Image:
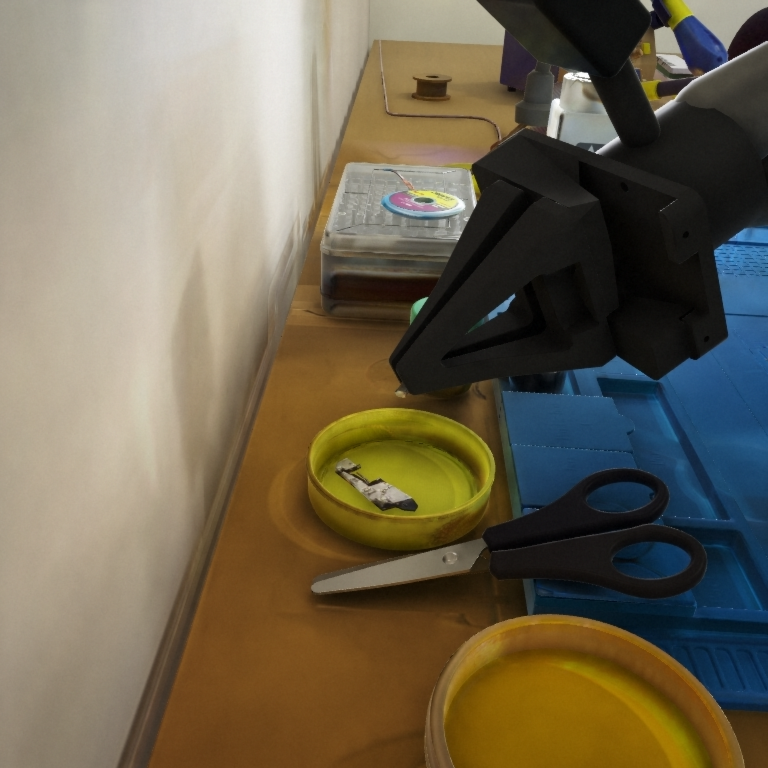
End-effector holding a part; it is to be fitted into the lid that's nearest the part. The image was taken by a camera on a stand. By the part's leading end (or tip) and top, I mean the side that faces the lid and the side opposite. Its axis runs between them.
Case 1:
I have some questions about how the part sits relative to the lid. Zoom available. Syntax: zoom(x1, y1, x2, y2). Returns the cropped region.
zoom(260, 300, 570, 610)
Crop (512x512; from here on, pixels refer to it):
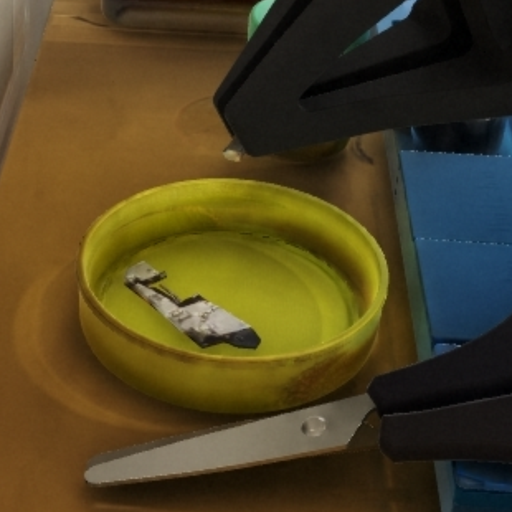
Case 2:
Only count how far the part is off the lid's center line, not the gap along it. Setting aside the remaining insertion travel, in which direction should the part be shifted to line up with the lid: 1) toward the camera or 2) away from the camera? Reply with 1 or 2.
2
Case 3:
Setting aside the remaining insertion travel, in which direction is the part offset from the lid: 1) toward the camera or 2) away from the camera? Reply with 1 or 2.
1
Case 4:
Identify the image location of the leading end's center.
(236, 153)
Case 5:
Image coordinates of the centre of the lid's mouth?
(232, 260)
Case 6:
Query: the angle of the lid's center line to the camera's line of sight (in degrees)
54.6
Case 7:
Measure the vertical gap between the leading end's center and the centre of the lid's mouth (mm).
30.1
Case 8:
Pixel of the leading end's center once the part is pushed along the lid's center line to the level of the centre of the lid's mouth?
(229, 263)
